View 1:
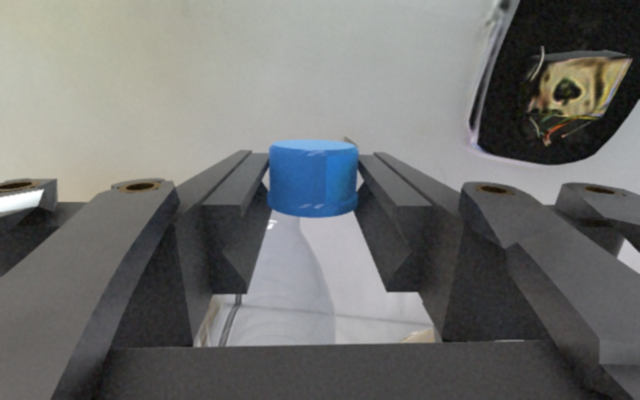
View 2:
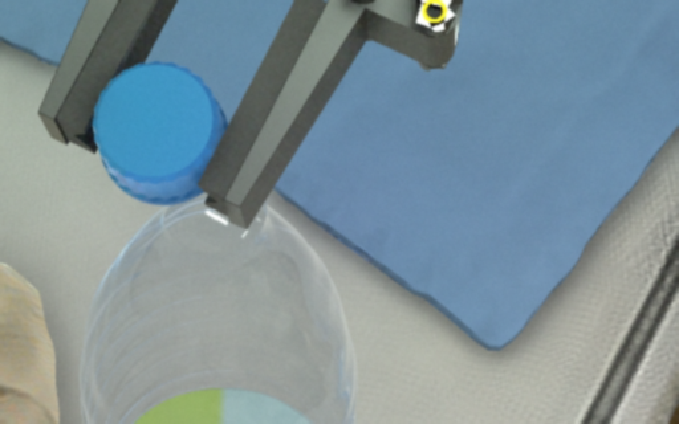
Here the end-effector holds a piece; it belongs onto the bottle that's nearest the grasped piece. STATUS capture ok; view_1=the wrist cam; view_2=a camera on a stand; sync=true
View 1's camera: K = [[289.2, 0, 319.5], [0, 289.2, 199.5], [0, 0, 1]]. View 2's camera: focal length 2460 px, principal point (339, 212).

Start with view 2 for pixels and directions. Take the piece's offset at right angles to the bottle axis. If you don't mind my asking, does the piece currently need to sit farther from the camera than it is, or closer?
closer
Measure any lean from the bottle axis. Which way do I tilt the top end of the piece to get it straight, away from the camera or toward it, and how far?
Away from the camera, 15.8 degrees
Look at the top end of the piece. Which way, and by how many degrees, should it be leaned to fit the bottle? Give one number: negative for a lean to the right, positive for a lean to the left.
-6.0°
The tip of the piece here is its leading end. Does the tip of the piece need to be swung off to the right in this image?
No.
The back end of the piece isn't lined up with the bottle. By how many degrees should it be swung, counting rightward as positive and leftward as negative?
+6.0°
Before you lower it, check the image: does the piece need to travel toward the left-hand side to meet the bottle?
No
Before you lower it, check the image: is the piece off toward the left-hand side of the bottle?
Yes
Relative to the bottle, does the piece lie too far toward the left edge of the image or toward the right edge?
It lies too far toward the left edge.
